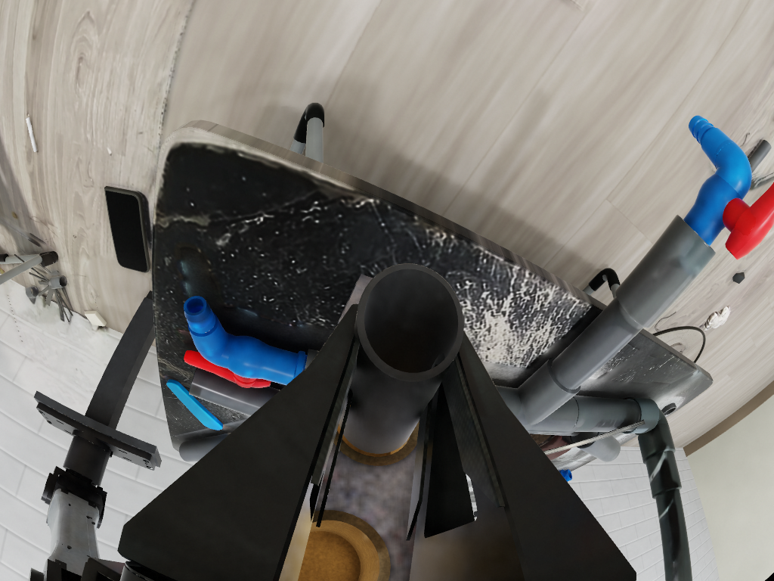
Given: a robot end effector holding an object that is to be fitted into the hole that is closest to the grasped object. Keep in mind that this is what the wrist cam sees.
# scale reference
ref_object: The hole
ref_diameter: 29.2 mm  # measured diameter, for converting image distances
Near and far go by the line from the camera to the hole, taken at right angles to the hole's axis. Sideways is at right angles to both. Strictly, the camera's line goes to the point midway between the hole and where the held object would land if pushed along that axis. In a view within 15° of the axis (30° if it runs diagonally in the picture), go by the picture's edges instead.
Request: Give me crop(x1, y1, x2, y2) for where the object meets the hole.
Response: crop(270, 210, 580, 520)
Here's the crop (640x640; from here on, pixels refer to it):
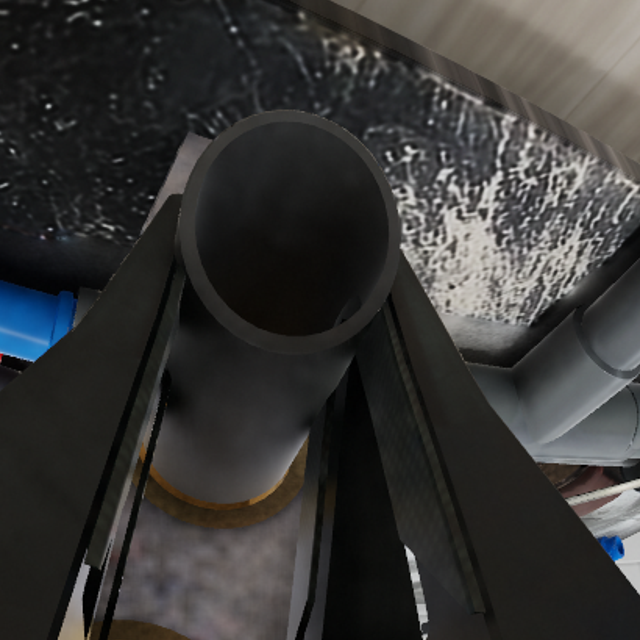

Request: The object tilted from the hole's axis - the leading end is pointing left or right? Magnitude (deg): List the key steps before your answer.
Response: Leading end at [219, 432]
50 mm back along its center line: [288, 243]
If it were straight, that would be at [314, 252]
The difference has a component of 27.5 px left
At about 8.39 px/mm, that's 27.5 / 8.39 = 3.3 mm
Its back end leans asin(3.3 / 50) = 4° that way, so its leading end points right
Final answer: right, 4°

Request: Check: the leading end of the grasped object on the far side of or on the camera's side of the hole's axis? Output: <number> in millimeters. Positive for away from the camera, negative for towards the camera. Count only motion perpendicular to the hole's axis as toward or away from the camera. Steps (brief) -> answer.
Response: Leading end at [219, 432], hole at [215, 433]
Gap along the axis ≈ 3.9 mm
Pushed straight in, it lands at [214, 441]
Its miss has a component of 8.5 px towards the camera
Scale that way ≈ 4.91 px/mm
Offset = 8.5 / 4.91 = 1.7 mm
Final answer: -1.7
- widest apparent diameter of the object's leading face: 154 px
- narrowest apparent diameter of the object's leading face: 133 px
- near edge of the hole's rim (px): [179, 498]
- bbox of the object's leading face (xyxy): [141, 368, 294, 504]
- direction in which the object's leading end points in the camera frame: [-0.19, 0.73, 0.66]
